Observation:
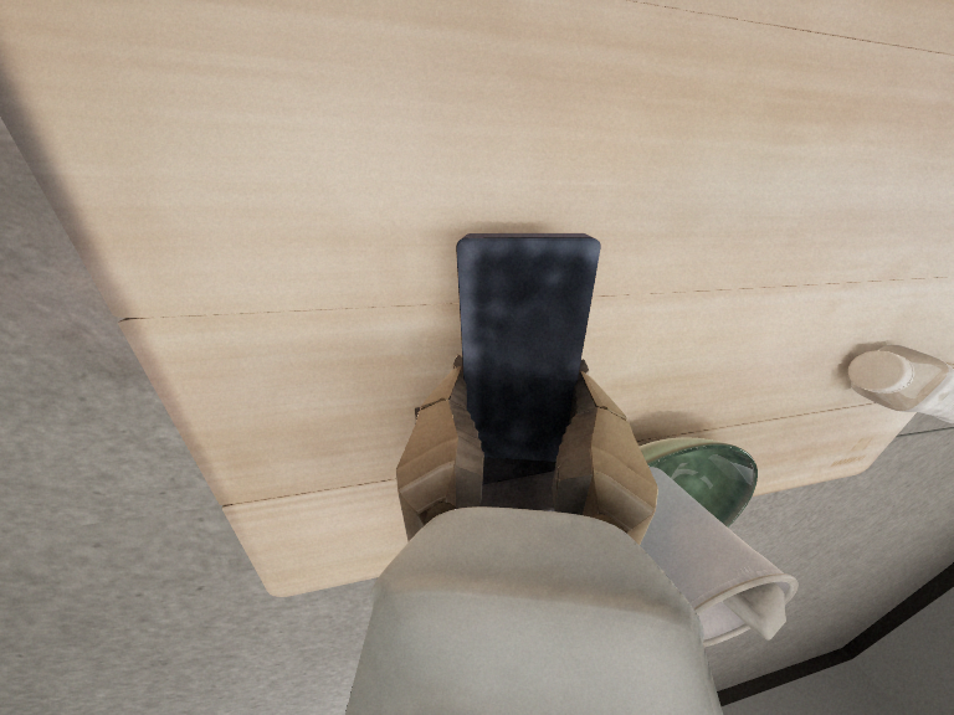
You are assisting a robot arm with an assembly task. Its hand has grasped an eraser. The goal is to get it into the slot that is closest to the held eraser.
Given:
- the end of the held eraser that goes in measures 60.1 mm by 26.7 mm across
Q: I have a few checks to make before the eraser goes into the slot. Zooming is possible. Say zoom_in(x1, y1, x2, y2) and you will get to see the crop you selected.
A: zoom_in(330, 200, 710, 580)
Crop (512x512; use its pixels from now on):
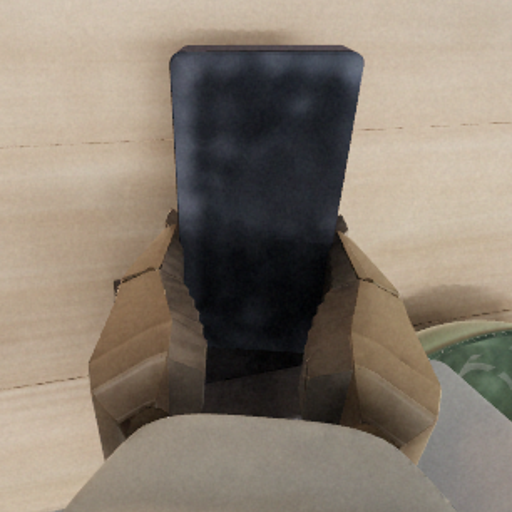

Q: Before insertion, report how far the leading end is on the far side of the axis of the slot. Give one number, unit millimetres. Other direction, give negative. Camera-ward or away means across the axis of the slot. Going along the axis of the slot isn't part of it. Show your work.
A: Leading end at [248, 331], slot at [247, 350]
Gap along the axis ≈ 4.2 mm
Pushed straight in, it lands at [248, 337]
Its miss has a component of 12.2 px away from the camera
Scale that way ≈ 1.56 px/mm
Offset = 12.2 / 1.56 = 7.8 mm
=> 7.8

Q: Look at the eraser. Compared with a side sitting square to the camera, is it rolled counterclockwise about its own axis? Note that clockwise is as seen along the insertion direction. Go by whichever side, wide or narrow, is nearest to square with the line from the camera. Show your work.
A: Across its leading end, its midline runs from [190, 328] to [307, 334]
Square to the camera, that would run from [191, 326] to [307, 336]
So it's rolled about 3° counterclockwise
=> yes

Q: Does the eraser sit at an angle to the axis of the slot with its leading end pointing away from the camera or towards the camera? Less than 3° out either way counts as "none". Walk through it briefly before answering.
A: If it were straight, the eraser would be seen about 45° from end-on
It's seen about 50° from end-on
Its back end leans 50 - 45 = 5° away from the camera, so its leading end points towards the camera
=> towards

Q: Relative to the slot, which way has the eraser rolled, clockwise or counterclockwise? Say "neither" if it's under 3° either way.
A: clockwise

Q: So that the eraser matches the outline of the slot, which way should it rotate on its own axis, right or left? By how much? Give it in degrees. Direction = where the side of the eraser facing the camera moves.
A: right, 18°

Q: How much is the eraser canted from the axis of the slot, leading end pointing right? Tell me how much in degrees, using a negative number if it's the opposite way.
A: 1

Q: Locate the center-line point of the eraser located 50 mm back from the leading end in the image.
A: [253, 240]

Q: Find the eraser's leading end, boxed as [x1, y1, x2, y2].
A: [187, 311, 311, 354]

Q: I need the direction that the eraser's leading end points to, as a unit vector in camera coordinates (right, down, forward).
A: [0.00, 0.90, 0.43]

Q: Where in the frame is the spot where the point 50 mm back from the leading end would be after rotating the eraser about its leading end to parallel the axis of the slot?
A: [254, 245]

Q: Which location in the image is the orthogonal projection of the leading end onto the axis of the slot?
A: [248, 343]
